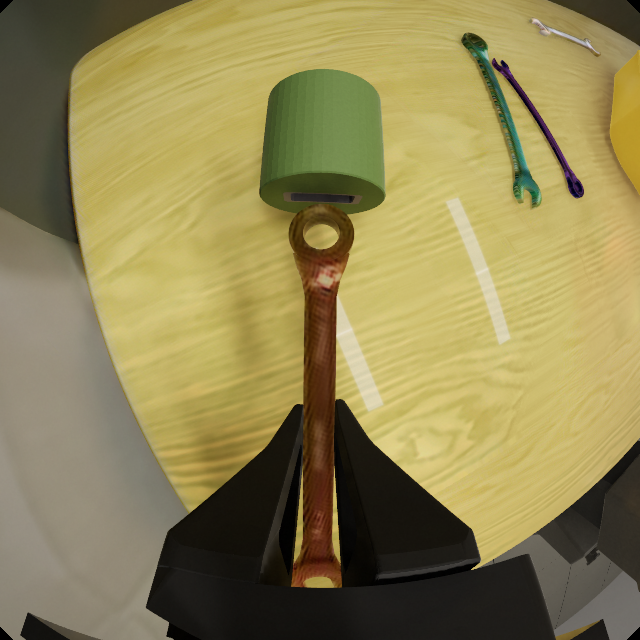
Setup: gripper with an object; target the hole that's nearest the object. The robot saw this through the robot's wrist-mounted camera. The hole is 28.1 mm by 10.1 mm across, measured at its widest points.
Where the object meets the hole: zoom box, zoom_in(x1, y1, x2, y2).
zoom_in(190, 120, 500, 430)
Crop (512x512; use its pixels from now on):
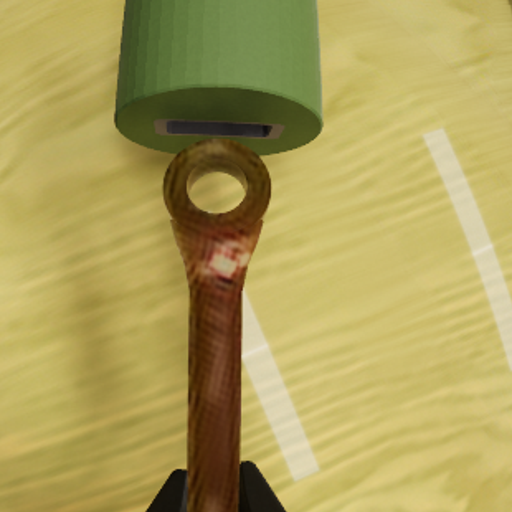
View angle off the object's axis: 63°
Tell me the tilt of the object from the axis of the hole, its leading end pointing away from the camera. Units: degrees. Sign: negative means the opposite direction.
8
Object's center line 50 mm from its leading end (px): (215, 336)
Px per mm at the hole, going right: 3.7
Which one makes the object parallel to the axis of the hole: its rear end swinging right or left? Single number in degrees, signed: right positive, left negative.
0
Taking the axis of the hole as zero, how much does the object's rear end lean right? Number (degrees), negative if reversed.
0
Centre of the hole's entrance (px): (218, 129)
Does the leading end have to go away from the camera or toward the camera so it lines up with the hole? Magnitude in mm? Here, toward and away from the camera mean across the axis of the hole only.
Away, 4 mm
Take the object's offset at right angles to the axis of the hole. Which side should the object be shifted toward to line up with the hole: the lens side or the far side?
the far side
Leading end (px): (217, 144)
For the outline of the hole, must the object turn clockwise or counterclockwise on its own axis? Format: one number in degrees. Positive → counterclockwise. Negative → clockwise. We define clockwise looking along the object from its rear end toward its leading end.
-4
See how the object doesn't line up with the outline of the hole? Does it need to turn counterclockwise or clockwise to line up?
clockwise
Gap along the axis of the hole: 6 mm
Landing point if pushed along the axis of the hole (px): (218, 124)
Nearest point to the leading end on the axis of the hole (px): (218, 148)
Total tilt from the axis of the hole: 8°
